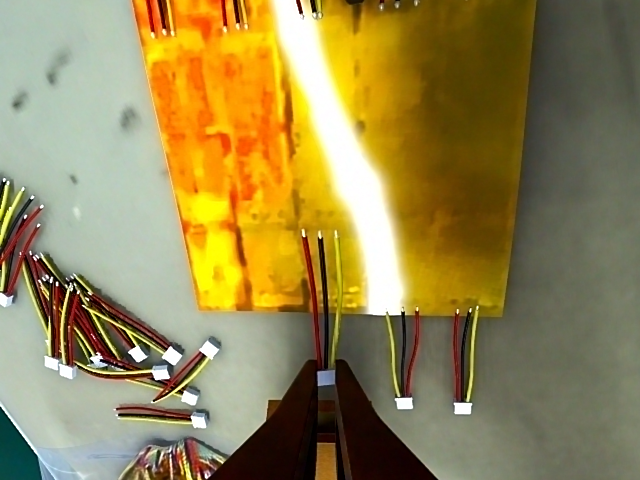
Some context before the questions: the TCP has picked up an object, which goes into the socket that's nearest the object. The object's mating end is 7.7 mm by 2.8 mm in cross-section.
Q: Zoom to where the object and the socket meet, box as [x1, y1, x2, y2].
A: [240, 280, 410, 450]
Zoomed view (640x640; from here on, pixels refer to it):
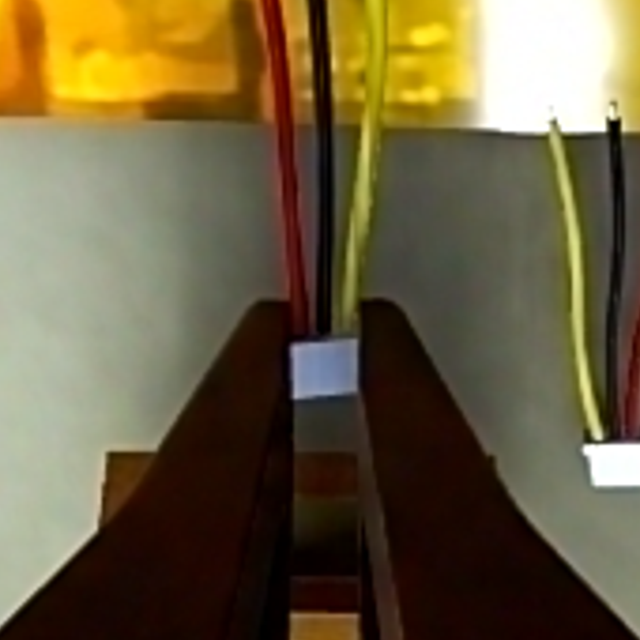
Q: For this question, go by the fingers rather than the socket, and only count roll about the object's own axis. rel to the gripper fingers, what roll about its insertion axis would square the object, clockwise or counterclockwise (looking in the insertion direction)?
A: clockwise
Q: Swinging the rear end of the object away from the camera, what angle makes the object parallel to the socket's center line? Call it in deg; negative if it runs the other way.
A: -9
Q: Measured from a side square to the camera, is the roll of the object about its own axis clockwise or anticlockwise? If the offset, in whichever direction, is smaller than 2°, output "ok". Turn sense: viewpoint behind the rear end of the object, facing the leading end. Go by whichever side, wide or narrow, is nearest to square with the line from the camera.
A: Anticlockwise
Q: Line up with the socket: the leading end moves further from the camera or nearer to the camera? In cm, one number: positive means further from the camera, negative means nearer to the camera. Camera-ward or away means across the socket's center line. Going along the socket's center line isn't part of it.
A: -0.48
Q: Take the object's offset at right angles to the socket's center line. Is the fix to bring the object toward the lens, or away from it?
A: Toward the lens, 4.8 mm.
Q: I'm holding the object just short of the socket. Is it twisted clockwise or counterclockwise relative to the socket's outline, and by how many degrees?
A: Counterclockwise, 7 degrees.
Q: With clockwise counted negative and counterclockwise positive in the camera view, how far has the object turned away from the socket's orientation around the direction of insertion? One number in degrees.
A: +7°
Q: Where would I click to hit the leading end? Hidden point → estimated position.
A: x=322, y=385
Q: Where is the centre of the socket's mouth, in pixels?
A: x=313, y=537
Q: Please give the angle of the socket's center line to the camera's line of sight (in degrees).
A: 27°
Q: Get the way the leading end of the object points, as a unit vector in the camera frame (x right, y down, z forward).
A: [-0.01, 0.89, 0.46]
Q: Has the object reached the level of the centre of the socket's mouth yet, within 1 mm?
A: No
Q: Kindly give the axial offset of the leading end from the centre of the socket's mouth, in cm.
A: 1.49 cm
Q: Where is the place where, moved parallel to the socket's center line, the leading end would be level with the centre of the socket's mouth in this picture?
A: x=315, y=482
